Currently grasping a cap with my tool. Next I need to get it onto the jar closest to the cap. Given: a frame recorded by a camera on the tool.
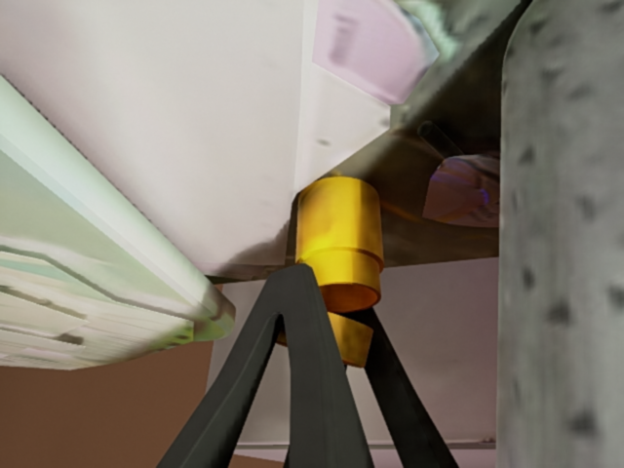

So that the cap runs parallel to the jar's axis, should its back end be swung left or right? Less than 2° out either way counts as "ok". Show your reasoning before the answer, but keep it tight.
Leading end at (327, 318)
10 mm back along its center line: (318, 351)
If it were straight, that would be at (326, 351)
The difference has a component of 9.1 px left
At about 3.42 px/mm, that's 9.1 / 3.42 = 2.7 mm
Its back end leans asin(2.7 / 10) = 16° that way, so its leading end points right
Answer: right

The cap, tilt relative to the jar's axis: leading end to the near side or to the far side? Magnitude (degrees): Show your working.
If it were straight, the cap would be seen about 71° from end-on
It's seen about 83° from end-on
Its back end leans 83 - 71 = 12° to the far side, so its leading end points to the near side
Answer: 12° to the near side

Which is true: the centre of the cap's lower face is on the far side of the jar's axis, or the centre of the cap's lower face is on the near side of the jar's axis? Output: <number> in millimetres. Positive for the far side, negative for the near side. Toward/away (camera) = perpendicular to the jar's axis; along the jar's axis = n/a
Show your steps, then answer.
Leading end at (327, 318), jar at (339, 298)
Gap along the axis ≈ 4.8 mm
Pushed straight on, it lands at (327, 303)
Its miss has a component of 4.6 px to the far side
Scale that way ≈ 1.22 px/mm
Offset = 4.6 / 1.22 = 3.8 mm
Answer: +3.8

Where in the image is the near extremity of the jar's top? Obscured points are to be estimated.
(340, 281)

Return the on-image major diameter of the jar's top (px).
83

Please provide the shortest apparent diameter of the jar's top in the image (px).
31
